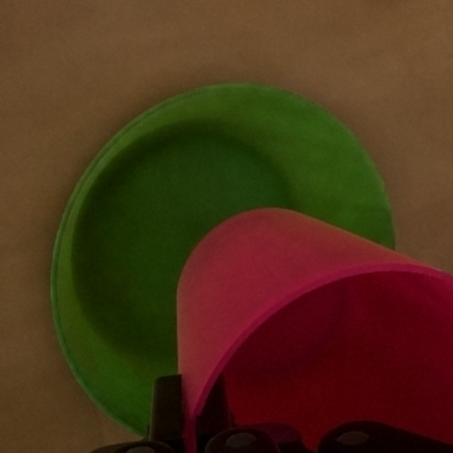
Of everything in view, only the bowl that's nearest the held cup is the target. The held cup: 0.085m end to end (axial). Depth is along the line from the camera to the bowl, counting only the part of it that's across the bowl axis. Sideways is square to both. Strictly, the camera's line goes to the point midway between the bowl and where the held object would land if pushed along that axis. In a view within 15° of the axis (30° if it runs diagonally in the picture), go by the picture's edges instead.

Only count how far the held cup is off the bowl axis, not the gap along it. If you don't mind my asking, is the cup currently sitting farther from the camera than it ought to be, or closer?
farther
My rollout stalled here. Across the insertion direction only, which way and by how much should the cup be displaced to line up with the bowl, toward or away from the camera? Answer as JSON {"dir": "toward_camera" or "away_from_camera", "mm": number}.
{"dir": "toward_camera", "mm": 7}
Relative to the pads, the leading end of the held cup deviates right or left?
left
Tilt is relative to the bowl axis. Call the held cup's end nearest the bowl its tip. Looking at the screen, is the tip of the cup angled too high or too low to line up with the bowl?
Too high
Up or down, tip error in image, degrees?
Up 10°
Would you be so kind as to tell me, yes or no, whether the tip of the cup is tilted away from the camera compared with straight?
Yes
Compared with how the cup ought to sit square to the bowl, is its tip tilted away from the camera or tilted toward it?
Away from the camera
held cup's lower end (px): (265, 293)
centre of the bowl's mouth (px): (243, 269)
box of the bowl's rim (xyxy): [58, 89, 392, 446]
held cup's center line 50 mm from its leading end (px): (316, 363)
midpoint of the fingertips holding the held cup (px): (191, 415)
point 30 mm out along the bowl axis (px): (282, 289)
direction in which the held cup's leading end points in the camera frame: [-0.30, -0.19, 0.93]
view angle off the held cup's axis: 26°
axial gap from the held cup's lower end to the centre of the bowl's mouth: 9 mm
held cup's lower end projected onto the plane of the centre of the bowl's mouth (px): (254, 287)
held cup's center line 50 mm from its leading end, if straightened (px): (345, 338)
